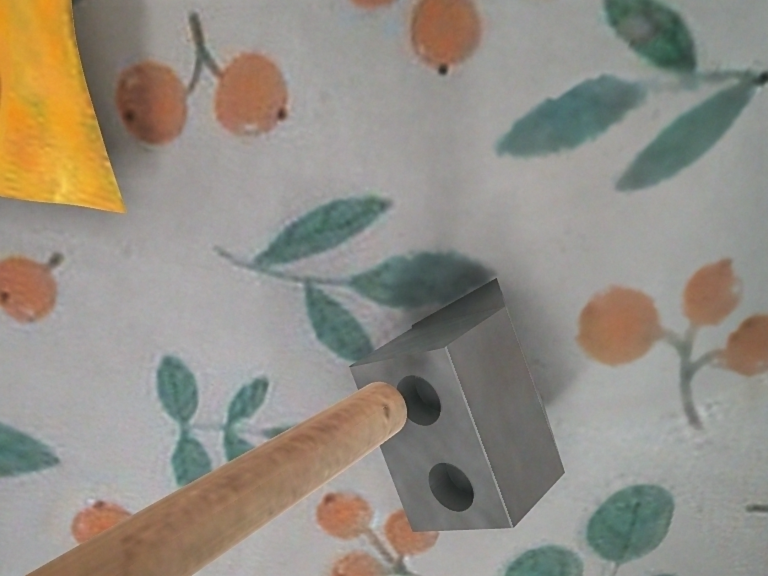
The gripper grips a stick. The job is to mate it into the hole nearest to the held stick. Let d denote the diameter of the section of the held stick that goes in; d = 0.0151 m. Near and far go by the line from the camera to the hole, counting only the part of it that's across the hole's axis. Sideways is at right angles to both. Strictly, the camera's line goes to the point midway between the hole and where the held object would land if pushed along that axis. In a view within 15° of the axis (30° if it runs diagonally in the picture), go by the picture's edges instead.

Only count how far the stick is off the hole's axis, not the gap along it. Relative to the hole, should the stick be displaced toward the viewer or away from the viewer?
Away from the viewer
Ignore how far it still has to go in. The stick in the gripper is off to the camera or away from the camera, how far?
To the camera, 4.5 mm.
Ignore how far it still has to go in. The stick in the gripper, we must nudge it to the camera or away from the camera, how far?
Away from the camera, 4.5 mm.
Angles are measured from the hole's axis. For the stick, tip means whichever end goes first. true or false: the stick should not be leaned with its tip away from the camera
true
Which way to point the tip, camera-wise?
Toward the camera.
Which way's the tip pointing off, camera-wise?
Away from the camera.
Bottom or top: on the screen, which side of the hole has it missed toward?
top
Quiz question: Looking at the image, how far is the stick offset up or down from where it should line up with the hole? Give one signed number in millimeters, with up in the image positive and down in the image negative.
+4.0 mm
